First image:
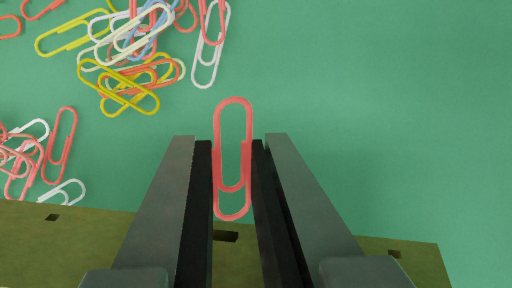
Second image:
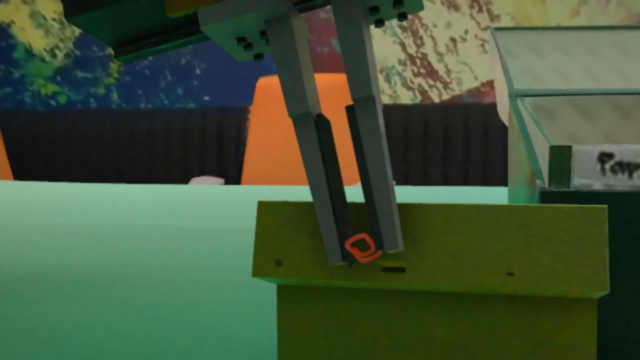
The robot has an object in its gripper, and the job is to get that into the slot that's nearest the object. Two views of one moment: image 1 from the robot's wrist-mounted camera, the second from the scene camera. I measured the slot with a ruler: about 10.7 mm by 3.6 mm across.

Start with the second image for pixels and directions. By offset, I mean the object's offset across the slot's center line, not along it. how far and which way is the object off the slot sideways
4.4 mm left

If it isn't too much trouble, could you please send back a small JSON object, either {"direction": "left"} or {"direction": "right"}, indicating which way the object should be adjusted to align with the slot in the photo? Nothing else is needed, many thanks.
{"direction": "right"}

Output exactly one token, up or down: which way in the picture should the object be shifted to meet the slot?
down

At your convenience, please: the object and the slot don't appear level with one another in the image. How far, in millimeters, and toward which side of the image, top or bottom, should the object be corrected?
Toward the bottom, 2.3 mm

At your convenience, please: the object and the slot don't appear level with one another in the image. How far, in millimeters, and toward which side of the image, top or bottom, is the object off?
Toward the top, 2.3 mm

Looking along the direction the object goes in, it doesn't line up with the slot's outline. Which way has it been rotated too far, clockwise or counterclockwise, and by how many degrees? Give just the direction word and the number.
counterclockwise 28.9

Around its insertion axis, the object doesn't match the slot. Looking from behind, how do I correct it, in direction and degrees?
Clockwise by 28.9°

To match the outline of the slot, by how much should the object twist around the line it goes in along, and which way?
Clockwise, 28.9°.

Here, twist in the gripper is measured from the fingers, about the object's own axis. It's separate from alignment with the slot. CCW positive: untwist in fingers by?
-15.2°

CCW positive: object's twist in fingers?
+15.2°

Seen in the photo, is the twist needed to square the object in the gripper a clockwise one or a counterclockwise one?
It's a clockwise twist.

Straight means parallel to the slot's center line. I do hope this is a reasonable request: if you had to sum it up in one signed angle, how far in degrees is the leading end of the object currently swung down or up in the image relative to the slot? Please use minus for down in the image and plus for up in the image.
-5.2°
